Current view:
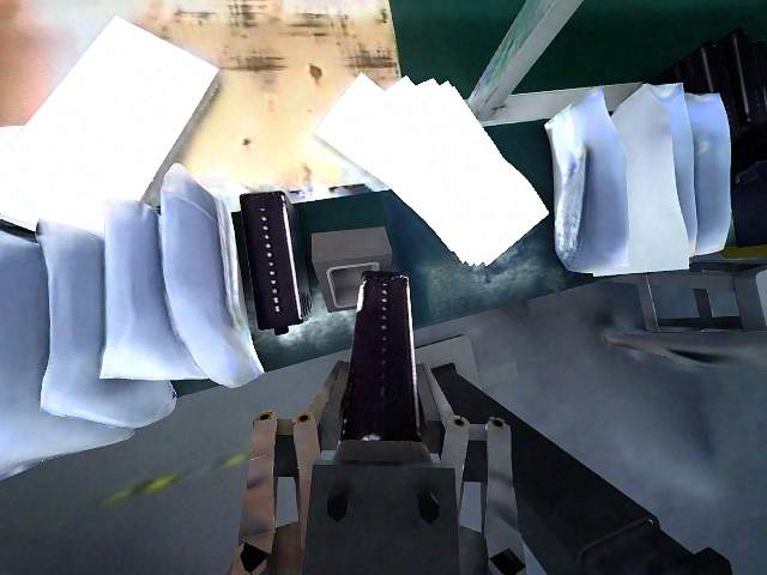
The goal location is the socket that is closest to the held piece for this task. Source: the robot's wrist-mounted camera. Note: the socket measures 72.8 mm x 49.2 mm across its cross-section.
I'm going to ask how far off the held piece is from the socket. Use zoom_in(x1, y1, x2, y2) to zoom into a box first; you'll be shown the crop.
zoom_in(260, 180, 500, 420)
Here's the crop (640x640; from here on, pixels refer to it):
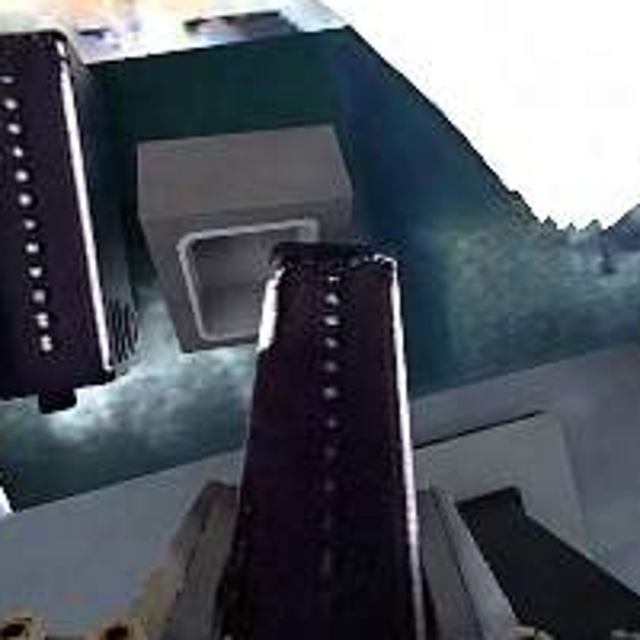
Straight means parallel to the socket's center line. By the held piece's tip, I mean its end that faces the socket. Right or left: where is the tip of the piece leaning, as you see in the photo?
right
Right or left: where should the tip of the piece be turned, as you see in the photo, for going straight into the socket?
left
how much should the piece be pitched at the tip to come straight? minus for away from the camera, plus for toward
+11°
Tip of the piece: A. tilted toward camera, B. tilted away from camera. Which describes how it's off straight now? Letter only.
B
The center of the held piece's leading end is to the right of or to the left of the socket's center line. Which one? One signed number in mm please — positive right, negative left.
30.8
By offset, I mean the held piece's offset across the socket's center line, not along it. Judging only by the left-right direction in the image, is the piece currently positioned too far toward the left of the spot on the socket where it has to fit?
No
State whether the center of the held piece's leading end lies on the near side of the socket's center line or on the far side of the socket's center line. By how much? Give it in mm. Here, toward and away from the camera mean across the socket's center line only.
Hard to tell from this view: somewhere between 1.0 mm to the near side and 10.0 mm to the far side. I'd look again from closer, or from another side.
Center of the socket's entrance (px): (253, 287)
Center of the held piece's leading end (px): (330, 303)
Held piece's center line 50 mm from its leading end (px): (327, 401)
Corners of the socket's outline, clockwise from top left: (182, 240), (312, 224), (308, 323), (205, 338)
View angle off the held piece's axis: 47°
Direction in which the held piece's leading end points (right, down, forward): [0.02, -0.71, 0.71]
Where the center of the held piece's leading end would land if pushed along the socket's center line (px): (324, 279)
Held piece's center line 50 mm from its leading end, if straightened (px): (356, 411)
